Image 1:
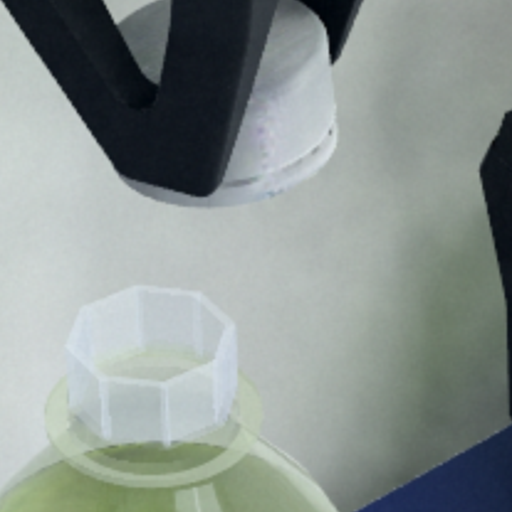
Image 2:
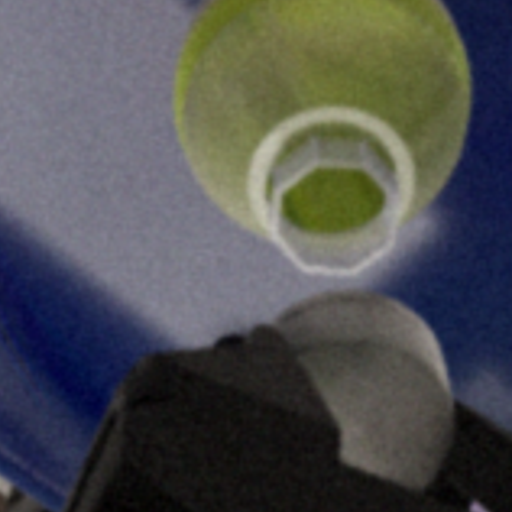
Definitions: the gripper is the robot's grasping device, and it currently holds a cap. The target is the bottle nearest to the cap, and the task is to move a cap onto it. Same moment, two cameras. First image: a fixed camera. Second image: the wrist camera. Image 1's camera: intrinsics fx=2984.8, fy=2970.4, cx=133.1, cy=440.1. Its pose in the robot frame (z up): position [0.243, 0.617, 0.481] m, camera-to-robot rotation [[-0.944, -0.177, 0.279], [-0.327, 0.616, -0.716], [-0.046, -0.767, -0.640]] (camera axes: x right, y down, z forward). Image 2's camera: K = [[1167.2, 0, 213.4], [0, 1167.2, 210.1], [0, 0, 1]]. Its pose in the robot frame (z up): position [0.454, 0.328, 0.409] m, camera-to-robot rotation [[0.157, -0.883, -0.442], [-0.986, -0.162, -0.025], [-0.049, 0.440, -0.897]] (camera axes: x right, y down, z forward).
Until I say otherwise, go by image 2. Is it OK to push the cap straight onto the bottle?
No. Tilt the cap's tail end 4° further from the camera, pivoting on its leading end. Move the cap 11.5 mm nearer to the camera. Then push it straight on.

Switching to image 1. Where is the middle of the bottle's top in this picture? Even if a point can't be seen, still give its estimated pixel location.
(149, 335)

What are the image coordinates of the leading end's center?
(223, 141)

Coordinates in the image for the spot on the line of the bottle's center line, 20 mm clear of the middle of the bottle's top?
(143, 222)

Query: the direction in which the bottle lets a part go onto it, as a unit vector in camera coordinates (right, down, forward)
[0.05, 0.77, 0.64]

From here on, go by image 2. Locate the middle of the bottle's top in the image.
(334, 218)

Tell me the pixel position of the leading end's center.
(346, 376)

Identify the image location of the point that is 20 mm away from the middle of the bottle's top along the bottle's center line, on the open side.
(339, 272)

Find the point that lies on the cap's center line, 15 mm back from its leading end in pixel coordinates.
(351, 428)

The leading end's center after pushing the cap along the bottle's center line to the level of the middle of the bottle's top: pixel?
(337, 273)

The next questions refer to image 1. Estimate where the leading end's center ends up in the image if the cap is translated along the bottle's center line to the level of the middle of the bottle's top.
(229, 337)
